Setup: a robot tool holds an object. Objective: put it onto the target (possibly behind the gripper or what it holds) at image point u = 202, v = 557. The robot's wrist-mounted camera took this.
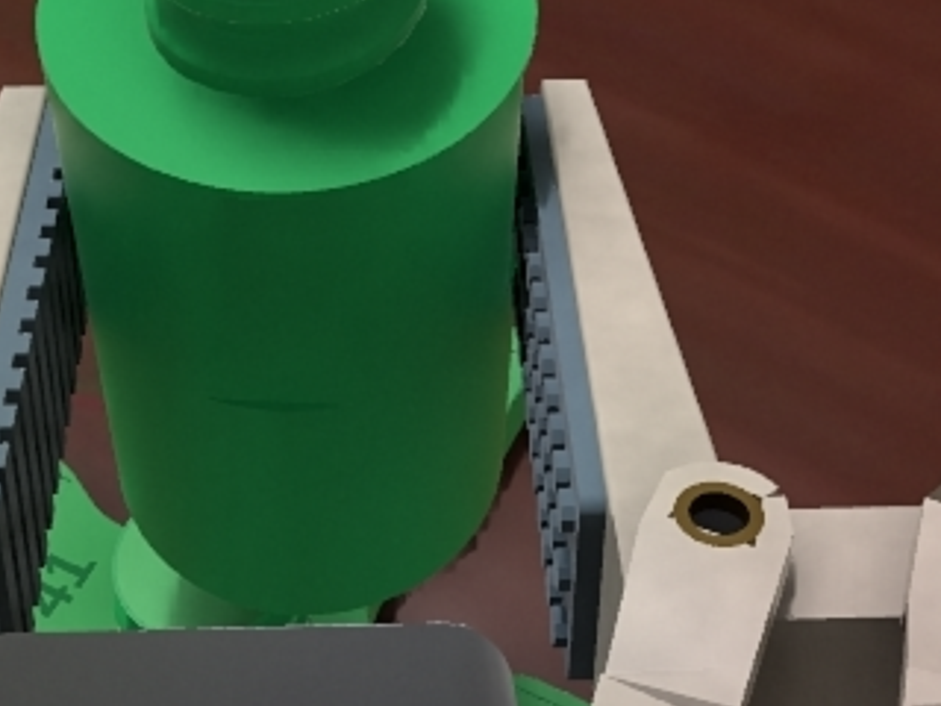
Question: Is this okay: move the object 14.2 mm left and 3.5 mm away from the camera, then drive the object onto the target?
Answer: Yes. It's already straight, so go ahead.
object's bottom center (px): [311, 439]
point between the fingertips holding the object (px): [299, 175]
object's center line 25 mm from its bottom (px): [304, 301]
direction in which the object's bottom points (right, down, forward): [-0.02, 0.68, 0.73]
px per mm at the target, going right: 8.5
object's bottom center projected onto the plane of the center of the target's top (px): [324, 562]
